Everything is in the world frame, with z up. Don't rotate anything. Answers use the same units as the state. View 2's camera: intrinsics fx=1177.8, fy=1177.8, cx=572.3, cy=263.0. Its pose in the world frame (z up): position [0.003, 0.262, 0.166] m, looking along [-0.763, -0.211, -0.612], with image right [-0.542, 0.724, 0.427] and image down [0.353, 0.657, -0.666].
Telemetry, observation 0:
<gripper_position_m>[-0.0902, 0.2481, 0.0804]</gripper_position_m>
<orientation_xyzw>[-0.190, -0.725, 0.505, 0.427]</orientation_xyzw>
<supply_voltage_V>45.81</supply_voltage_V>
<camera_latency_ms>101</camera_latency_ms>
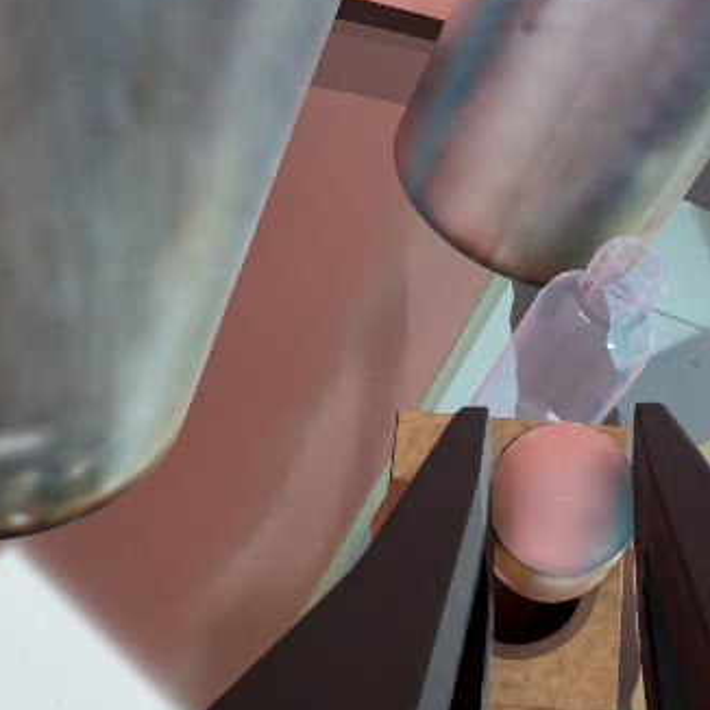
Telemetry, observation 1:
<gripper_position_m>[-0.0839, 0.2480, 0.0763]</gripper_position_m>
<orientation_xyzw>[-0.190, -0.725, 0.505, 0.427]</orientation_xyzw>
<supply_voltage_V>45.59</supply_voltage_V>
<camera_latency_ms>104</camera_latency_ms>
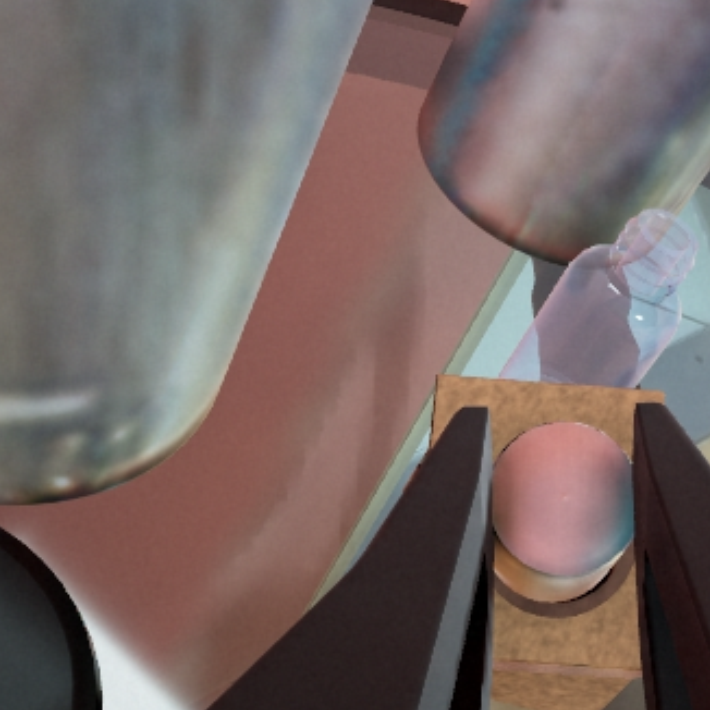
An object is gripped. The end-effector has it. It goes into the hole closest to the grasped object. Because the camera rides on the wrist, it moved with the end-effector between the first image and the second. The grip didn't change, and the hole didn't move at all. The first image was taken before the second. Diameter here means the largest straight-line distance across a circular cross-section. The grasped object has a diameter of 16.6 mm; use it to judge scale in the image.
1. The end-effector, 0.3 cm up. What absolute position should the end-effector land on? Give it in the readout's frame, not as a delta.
[-0.0839, 0.2480, 0.0793]
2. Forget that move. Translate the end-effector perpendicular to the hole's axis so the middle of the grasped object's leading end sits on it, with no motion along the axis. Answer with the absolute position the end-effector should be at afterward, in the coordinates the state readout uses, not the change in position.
[-0.0863, 0.2473, 0.0779]
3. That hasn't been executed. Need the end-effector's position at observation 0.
[-0.0902, 0.2481, 0.0804]
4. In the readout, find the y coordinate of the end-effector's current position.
0.2480 m
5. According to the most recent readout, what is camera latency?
104 ms
